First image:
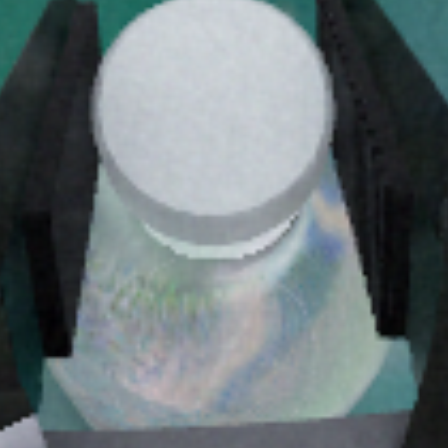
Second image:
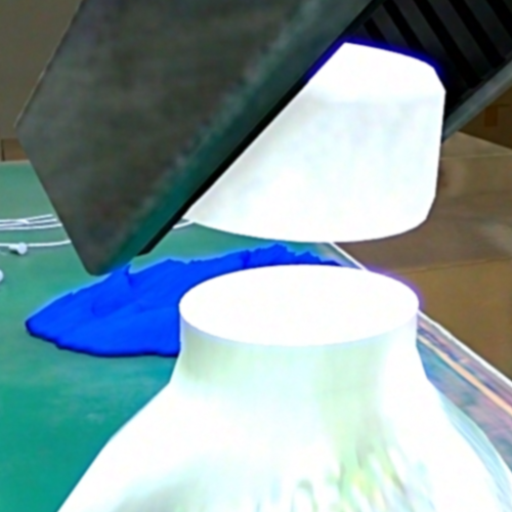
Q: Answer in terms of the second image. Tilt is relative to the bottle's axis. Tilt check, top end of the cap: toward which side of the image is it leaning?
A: Right
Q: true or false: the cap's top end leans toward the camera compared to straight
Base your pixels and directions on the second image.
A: true
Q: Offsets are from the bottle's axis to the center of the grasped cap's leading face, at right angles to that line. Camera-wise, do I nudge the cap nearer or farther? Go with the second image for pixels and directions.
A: nearer
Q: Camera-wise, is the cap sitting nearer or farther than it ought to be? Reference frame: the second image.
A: farther
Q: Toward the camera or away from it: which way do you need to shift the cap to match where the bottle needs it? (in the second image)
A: Toward
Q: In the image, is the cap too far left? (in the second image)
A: Yes
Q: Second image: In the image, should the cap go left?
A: No
